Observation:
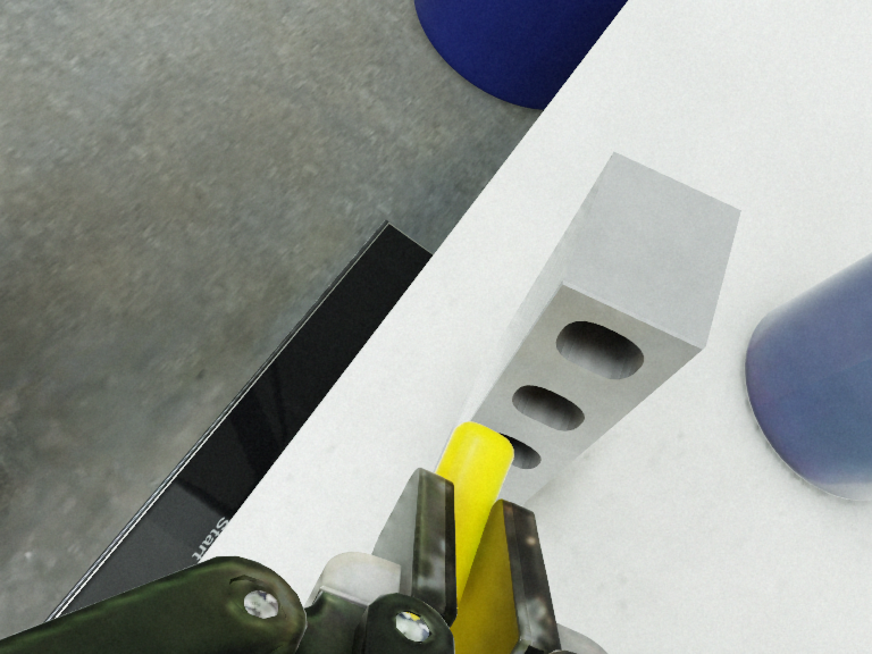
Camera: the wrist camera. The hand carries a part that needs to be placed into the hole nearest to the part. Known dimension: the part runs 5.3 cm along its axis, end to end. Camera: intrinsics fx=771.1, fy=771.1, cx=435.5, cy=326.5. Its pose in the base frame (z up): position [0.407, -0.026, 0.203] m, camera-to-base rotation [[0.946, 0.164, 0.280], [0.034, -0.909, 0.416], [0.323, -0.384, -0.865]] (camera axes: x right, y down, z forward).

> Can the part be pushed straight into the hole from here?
Not yet. Swing the part's rear end 9.9 degrees toward the viewer, pivoting on its leading end. Shift the part 9.0 mm to the right and 2.8 mm away from the viewer. Then push it straight in.
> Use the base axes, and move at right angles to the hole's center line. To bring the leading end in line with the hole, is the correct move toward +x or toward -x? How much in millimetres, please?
8.8 mm +x
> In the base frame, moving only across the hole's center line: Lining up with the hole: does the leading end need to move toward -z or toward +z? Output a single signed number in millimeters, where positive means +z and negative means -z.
-0.2
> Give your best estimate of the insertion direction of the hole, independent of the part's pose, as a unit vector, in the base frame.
[0.37, 0.93, 0.00]
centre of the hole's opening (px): (546, 408)
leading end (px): (488, 431)
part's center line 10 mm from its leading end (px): (468, 480)
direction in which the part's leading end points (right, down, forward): [0.39, -0.86, 0.33]
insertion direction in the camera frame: [0.38, -0.79, 0.49]
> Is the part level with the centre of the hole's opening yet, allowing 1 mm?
no
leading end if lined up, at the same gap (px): (529, 455)
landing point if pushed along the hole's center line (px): (506, 386)
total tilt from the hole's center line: 9.9 degrees
